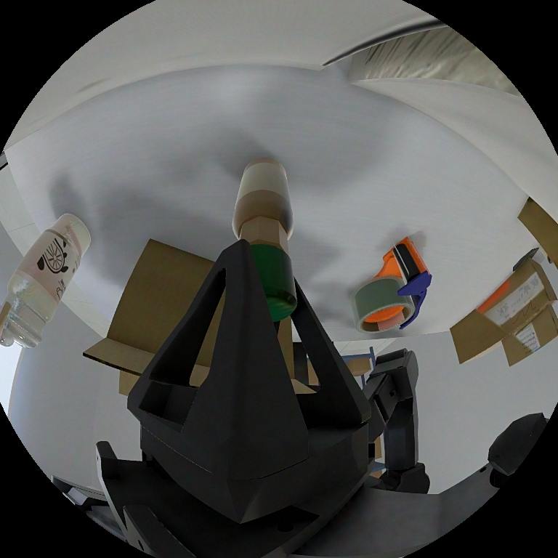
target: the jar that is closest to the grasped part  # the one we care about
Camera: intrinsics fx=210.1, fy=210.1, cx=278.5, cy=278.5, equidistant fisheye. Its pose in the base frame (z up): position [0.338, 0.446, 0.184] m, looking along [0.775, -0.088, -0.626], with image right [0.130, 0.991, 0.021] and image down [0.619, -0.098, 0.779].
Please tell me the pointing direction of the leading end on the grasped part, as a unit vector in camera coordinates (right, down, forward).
[-0.07, -0.82, 0.56]
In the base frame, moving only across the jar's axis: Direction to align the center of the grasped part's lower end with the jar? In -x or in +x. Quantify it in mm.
+x, 1 mm
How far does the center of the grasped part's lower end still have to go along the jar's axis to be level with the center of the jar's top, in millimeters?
5 mm
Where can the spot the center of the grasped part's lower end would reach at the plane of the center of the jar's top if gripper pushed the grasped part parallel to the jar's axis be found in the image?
[260, 259]
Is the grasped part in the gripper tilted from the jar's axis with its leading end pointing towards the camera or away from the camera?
towards
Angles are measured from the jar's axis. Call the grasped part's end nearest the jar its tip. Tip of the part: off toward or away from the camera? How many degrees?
Toward, 4°
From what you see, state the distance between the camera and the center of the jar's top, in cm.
10.4 cm
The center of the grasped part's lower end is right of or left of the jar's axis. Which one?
left
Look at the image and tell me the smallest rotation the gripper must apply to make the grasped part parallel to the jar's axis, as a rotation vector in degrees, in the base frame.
[2, -5, 0]
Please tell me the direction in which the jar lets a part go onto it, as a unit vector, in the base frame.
[0.00, 0.00, -1.00]
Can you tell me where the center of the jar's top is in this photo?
[261, 260]
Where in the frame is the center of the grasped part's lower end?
[259, 267]
